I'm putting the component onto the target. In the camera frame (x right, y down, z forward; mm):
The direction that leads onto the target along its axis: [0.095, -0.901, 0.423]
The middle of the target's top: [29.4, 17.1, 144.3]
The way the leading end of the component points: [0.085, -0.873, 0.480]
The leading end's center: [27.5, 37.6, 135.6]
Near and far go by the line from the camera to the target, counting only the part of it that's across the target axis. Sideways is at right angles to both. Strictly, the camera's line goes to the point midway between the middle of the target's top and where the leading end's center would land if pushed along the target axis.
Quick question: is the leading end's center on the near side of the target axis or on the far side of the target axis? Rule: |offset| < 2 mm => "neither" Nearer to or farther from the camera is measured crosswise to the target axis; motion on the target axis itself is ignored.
neither

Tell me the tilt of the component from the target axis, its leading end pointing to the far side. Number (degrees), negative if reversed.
3.4

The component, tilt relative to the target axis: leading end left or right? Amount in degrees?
1.2 degrees left
